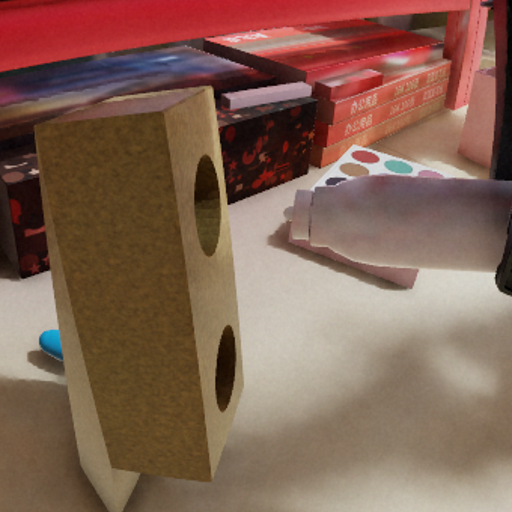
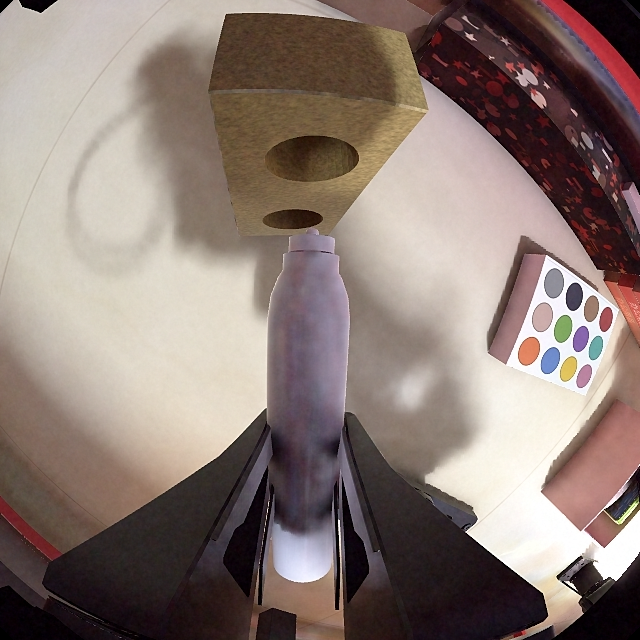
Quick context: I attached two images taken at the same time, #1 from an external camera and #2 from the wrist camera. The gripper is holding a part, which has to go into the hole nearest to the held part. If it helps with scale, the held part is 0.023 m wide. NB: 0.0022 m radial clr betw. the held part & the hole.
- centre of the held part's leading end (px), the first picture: [283, 212]
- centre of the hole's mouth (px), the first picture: [208, 205]
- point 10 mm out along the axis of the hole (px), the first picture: [245, 203]
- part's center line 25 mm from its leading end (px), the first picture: [379, 219]
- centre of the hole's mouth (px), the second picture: [311, 161]
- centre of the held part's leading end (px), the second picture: [312, 227]
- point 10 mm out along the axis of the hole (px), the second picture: [312, 191]
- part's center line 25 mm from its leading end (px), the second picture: [308, 316]
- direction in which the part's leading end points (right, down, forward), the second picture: [0.04, -1.00, -0.09]
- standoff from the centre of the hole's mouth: 0.020 m
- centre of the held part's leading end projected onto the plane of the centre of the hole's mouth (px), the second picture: [309, 166]
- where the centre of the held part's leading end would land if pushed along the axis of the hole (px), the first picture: [210, 216]

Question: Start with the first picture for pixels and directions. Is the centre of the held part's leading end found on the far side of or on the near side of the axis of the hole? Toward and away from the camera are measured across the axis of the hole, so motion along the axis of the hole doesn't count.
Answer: far side

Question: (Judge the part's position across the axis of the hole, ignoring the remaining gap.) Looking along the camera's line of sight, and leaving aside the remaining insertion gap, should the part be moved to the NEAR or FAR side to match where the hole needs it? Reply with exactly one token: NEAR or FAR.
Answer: NEAR

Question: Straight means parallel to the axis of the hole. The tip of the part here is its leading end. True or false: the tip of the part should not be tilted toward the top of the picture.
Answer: True

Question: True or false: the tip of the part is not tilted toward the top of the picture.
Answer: False

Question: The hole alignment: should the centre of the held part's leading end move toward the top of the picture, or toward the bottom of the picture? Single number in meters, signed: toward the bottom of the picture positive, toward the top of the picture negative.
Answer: -0.003

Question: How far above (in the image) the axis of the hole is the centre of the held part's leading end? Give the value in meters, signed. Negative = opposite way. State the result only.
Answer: -0.003

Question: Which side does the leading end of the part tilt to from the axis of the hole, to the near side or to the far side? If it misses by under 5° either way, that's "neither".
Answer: neither

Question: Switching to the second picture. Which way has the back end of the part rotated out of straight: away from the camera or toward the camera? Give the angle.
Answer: Away from the camera, 5°

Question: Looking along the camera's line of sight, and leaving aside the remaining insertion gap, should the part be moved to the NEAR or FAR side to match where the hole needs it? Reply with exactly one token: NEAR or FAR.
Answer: NEAR

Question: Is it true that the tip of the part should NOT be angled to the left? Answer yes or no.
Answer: no

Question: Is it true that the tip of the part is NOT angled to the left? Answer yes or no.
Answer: yes
